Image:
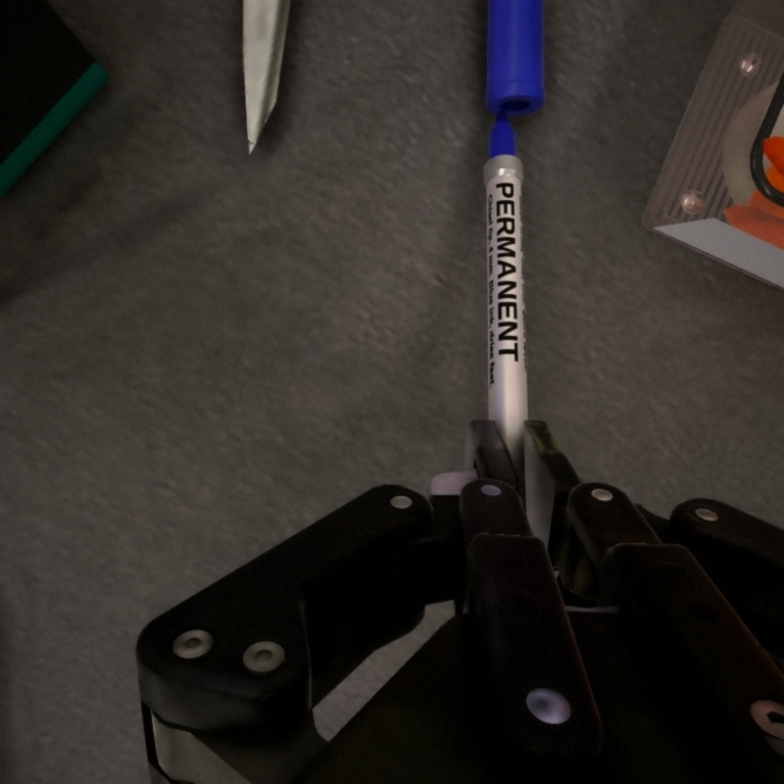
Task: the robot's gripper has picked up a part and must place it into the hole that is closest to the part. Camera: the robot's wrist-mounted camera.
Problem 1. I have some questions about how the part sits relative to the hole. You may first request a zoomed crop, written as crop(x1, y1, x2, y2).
crop(430, 90, 560, 220)
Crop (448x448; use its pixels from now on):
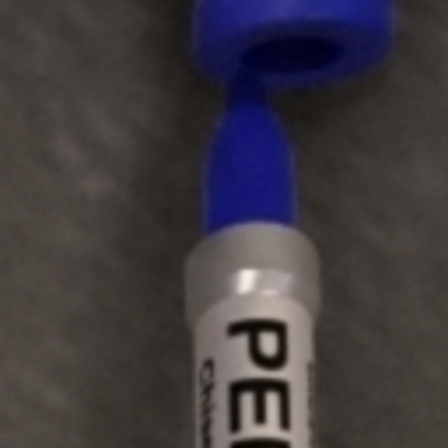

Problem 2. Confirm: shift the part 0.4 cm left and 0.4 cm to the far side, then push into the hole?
No. That move goes the wrong way. Tilt the part's rear end 24° to the far side, pivoting on its leading end. Shift the part 0.4 cm right and 0.4 cm to the far side. Then push it straight in.
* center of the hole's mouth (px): (292, 55)
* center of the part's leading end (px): (246, 67)
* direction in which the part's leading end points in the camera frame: [0.04, -0.95, 0.32]
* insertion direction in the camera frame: [-0.01, -1.00, -0.10]
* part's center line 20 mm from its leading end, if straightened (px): (244, 283)
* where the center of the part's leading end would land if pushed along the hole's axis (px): (246, 44)
